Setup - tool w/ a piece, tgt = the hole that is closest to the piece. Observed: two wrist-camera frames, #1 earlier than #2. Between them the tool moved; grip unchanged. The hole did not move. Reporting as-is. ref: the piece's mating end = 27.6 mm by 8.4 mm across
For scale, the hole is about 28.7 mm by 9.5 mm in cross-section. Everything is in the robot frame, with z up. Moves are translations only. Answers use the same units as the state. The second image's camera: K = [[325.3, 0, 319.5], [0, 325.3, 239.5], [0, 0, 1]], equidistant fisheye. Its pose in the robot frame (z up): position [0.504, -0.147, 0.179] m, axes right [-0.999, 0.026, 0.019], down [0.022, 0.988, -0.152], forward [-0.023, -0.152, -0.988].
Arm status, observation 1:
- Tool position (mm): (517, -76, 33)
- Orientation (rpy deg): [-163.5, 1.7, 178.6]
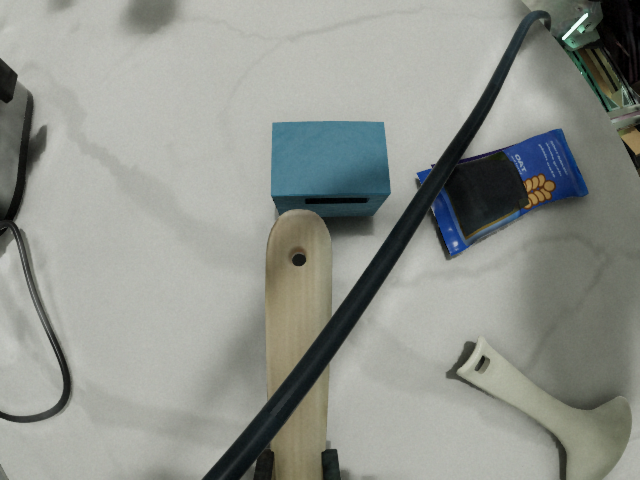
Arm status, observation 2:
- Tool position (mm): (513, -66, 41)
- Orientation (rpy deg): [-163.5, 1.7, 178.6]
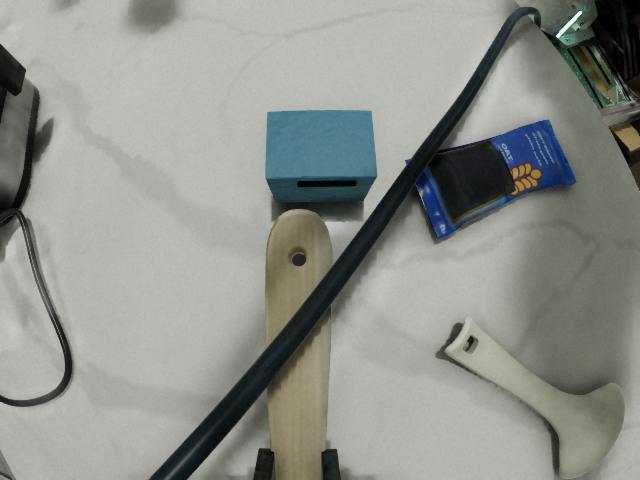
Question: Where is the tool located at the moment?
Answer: (513, -66, 41)

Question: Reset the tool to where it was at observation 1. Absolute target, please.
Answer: (517, -76, 33)
